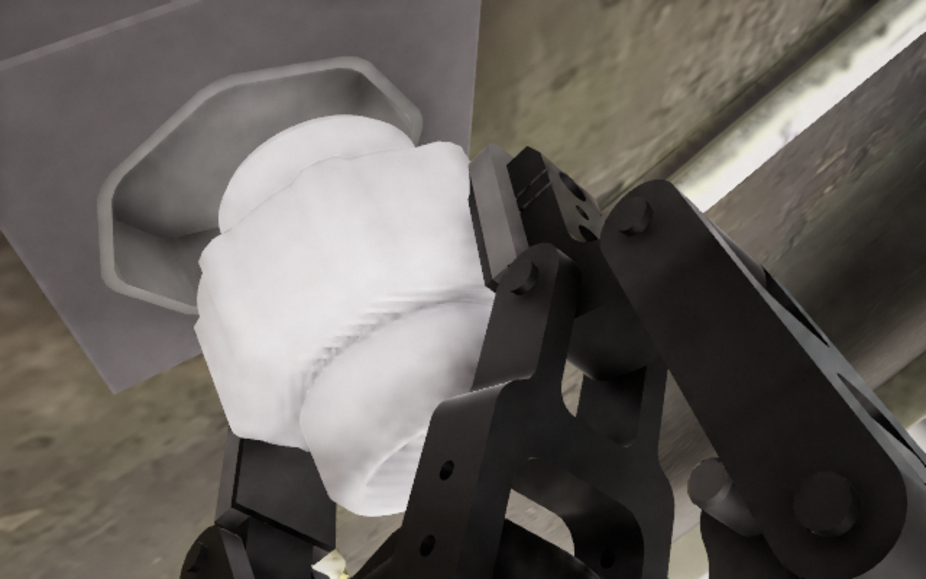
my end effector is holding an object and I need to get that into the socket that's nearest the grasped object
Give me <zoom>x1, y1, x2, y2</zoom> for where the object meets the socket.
<zoom>50, 0, 620, 570</zoom>
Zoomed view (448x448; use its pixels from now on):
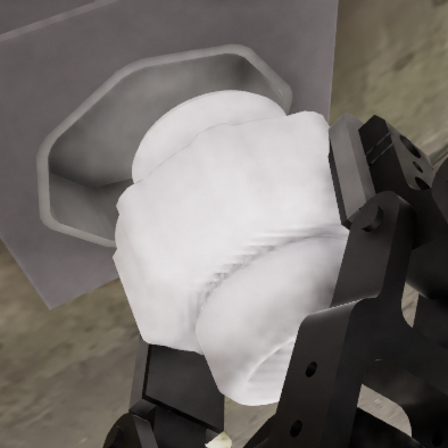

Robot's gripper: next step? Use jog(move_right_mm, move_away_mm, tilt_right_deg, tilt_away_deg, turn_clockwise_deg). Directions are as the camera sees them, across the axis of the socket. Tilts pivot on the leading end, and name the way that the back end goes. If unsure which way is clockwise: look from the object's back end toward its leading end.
jog(-9.6, 3.3, 5, 3, 0)
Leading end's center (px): [209, 146]
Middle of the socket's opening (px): [172, 155]
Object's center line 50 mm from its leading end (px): [286, 302]
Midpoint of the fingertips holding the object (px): [269, 235]
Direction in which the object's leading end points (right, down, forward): [-0.43, -0.77, 0.47]
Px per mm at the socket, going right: 3.7
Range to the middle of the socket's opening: 19.6 cm
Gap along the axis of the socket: 6.0 mm
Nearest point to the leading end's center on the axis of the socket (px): [182, 171]
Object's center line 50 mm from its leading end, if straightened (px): [306, 295]
